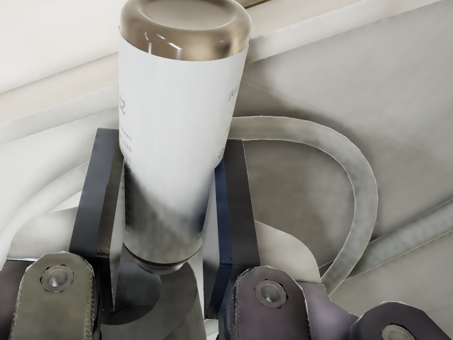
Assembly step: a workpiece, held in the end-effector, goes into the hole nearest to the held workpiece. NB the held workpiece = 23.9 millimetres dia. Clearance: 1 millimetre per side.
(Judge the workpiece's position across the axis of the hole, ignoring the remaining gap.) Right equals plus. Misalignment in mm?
15 mm
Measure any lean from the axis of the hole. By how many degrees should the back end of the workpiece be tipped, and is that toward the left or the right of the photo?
11°, toward the left.
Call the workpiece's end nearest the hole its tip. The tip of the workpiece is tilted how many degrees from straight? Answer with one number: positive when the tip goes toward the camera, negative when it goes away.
-13°
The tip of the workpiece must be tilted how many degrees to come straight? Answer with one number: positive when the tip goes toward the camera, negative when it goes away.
+13°
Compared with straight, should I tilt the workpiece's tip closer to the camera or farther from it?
Closer to the camera.
